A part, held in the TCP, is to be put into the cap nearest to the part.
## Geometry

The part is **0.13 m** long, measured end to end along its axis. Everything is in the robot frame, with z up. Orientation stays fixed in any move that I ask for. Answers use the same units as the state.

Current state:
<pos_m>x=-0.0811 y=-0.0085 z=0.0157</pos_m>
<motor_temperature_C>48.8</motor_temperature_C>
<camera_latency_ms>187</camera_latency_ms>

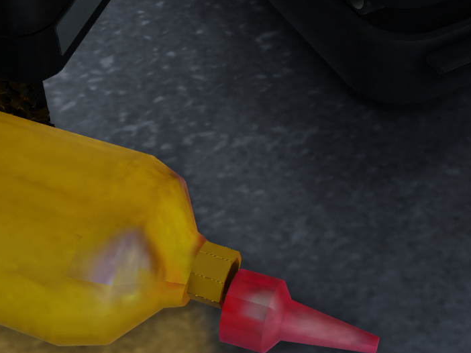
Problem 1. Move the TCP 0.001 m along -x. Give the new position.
x=-0.0821 y=-0.0085 z=0.0157
